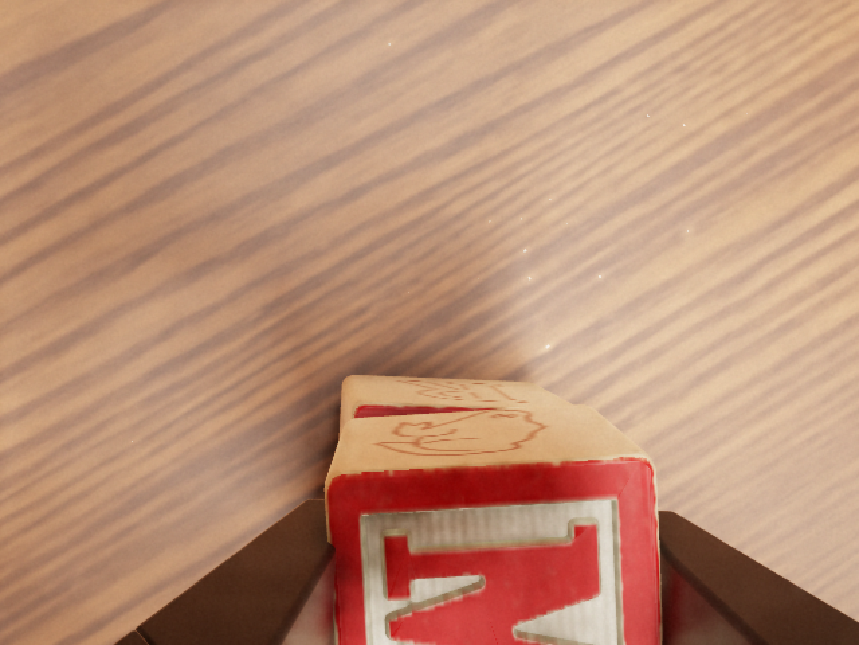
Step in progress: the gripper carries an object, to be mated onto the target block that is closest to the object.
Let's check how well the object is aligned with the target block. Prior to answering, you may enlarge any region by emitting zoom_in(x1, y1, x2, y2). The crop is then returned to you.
zoom_in(230, 225, 650, 645)
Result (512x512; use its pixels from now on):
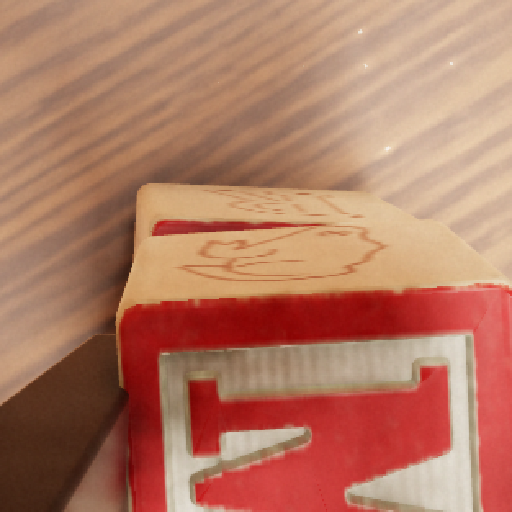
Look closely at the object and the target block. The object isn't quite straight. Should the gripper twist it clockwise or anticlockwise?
clockwise
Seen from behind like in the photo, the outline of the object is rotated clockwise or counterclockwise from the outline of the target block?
counterclockwise
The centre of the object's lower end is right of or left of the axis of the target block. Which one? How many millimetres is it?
0 mm
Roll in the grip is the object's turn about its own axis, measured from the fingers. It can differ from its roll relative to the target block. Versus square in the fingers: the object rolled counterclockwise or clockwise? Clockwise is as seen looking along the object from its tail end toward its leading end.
counterclockwise
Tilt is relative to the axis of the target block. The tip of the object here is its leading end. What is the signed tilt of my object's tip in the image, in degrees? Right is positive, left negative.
6°
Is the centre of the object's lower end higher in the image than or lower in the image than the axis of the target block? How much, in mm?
0 mm
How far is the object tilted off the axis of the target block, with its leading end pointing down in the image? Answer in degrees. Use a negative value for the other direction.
0
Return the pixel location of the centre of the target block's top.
(290, 368)
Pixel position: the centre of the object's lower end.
(300, 378)
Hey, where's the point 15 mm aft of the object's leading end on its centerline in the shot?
(312, 426)
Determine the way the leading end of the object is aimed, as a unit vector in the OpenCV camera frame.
[-0.03, -0.07, 1.00]
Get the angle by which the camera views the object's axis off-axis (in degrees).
16 degrees
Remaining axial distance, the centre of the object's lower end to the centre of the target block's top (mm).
5 mm
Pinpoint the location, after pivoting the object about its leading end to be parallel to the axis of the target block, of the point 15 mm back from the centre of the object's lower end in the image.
(329, 424)
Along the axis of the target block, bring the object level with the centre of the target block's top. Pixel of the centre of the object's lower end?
(292, 365)
